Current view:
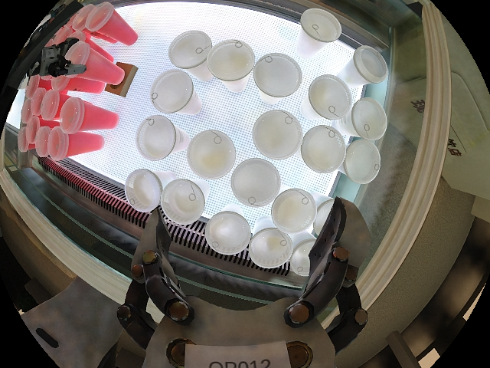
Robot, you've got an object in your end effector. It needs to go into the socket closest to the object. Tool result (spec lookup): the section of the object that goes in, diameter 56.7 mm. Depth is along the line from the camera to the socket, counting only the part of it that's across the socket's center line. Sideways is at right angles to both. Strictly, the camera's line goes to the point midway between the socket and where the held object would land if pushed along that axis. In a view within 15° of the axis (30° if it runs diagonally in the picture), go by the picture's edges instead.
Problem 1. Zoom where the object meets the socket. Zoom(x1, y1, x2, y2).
zoom(50, 50, 150, 150)
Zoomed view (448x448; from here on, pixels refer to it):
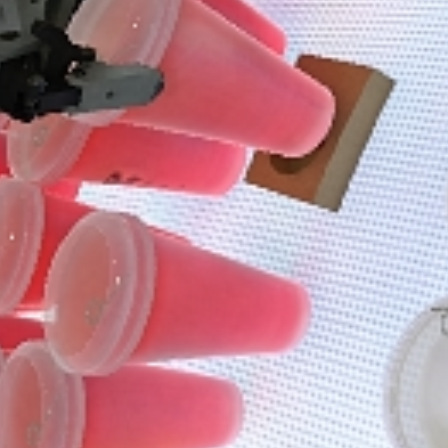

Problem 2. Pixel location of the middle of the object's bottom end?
(307, 122)

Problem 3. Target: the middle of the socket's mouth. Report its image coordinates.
(298, 135)

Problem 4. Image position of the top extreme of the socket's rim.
(318, 98)

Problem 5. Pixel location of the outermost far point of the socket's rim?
(275, 125)

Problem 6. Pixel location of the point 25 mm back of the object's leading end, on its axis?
(285, 112)

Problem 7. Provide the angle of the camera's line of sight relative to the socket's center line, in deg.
46

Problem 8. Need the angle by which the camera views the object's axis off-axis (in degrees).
48

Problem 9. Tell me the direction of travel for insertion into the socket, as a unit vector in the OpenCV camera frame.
[0.01, -0.21, 0.98]

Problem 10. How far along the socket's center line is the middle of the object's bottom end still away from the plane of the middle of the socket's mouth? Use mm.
Can't tell exactly at this size: probably 0 to 45 mm. A closer look would help.

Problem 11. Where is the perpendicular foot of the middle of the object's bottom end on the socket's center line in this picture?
(296, 134)

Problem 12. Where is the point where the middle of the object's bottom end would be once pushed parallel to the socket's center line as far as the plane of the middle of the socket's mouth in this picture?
(309, 123)

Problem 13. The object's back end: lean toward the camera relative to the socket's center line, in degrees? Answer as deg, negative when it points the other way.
-1

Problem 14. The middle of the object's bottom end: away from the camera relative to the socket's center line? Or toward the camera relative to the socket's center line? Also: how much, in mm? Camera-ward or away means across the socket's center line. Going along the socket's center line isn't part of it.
Hard to tell from this view: somewhere between 9.0 mm toward and 7.0 mm away. A closer look or another angle would help.
